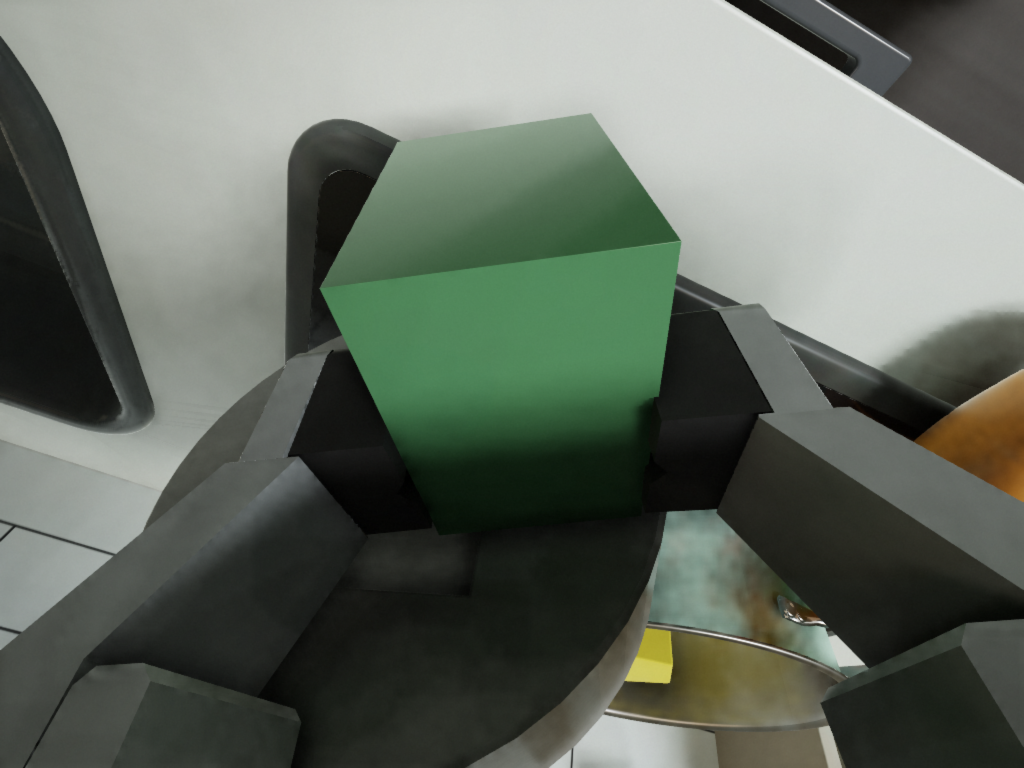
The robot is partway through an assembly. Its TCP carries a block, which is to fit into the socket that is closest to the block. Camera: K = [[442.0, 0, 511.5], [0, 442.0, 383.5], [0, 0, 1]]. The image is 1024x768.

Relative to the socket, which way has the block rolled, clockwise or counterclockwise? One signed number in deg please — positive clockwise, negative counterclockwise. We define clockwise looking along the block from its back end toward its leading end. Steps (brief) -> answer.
Across its leading end, its midline runs from (448, 427) to (611, 409)
Matched to the socket, that would run from (450, 417) to (613, 418)
So it's rolled about 9° counterclockwise
Answer: -9
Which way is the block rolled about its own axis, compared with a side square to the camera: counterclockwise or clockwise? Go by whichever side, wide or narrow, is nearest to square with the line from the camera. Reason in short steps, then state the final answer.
Across its leading end, its midline runs from (448, 427) to (611, 409)
Square to the camera, that would run from (448, 429) to (610, 406)
So it's rolled about 2° clockwise
Answer: Clockwise
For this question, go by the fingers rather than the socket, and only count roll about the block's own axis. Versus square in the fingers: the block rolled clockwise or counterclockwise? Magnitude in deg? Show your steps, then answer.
Across its leading end, its midline runs from (448, 427) to (611, 409)
Square in the fingers, that would run from (449, 425) to (612, 410)
So it's rolled about 2° counterclockwise
Answer: Counterclockwise, 2 deg
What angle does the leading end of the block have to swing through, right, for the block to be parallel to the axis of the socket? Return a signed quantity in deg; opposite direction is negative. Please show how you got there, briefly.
Leading end at (529, 418)
30 mm back along its center line: (503, 241)
If it were straight, that would be at (496, 243)
The difference has a component of 7.5 px right
At about 8.65 px/mm, that's 7.5 / 8.65 = 0.9 mm
Its back end leans asin(0.9 / 30) = 2° that way, so its leading end points left
Answer: +2
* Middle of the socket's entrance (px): (400, 452)
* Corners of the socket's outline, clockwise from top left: (358, 366), (511, 360), (469, 596), (242, 581)
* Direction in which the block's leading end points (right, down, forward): [0.12, 0.72, 0.68]
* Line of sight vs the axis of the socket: 44 deg
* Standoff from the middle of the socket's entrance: 1.3 mm
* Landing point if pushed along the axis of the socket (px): (530, 423)
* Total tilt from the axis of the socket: 2 deg
